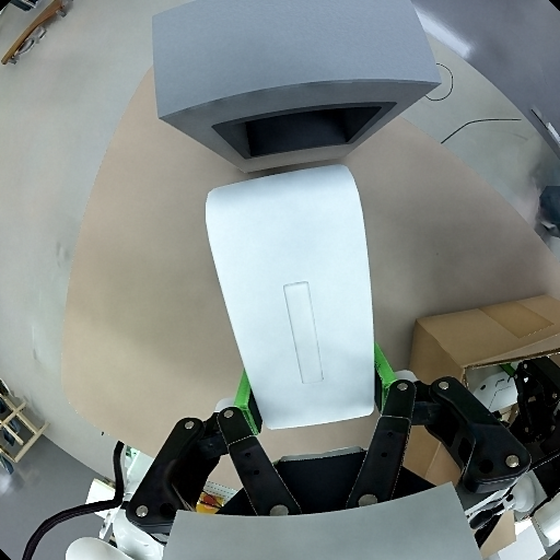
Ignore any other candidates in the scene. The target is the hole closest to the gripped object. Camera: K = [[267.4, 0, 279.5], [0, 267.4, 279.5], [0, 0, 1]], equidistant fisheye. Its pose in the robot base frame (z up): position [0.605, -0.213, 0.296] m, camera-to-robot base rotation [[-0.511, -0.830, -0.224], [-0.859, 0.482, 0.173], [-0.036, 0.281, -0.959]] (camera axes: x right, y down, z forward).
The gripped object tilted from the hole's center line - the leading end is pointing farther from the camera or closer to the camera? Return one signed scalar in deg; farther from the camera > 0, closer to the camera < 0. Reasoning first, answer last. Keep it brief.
Leading end at x=277, y=176
50 mm back along its center line: x=296, y=273
If it were straight, that would be at x=294, y=274
The difference has a component of 0.6 px farther from the camera
At about 0.51 px/mm, that's 0.6 / 0.51 = 1.2 mm
Its rear end leans asin(1.2 / 50) = 1° that way, so its leading end points closer to the camera
Answer: -1

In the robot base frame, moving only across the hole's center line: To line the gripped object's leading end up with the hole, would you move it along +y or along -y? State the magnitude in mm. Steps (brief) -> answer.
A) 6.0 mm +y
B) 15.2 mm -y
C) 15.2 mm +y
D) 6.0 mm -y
Move right ≈ 16.0 mm, along [-0.36, -0.93, 0.03]
Move farther from the camera ≈ 10.0 mm, along [-0.01, -0.03, -1.00]
y: 16.0 × -0.93 + 10.0 × -0.03 = -15.2 mm
Answer: B

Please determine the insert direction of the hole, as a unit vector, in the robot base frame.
[0.93, -0.36, 0.00]

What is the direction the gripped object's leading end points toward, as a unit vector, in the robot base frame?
[0.94, -0.34, 0.02]

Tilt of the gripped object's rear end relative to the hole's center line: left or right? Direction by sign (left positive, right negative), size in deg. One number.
-1

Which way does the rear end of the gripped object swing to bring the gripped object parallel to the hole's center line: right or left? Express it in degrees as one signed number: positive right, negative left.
-1

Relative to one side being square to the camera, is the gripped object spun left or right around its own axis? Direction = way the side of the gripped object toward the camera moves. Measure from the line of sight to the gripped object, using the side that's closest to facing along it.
Left

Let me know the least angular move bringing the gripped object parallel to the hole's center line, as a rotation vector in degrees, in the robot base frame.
[0, 1, -1]

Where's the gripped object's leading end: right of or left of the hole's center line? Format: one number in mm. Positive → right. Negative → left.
-16.0

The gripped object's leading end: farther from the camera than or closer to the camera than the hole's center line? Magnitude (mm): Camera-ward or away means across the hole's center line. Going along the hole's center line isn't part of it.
Can't tell exactly from this view: somewhere between 19.0 mm closer and 8.0 mm closer. A closer look or another angle would help.
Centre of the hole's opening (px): x=302, y=134
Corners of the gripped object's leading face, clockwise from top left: x=206, y=188, x=346, y=161, x=331, y=171, x=228, y=190
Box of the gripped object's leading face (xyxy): [206, 161, 346, 190]
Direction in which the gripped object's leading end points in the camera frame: [-0.19, -0.94, -0.29]
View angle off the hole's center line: 76 degrees
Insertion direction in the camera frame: [-0.17, -0.95, -0.27]
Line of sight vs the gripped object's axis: 85 degrees
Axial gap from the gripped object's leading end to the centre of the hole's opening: 21.9 mm
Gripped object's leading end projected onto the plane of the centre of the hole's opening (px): x=270, y=134
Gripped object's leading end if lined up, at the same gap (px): x=309, y=173
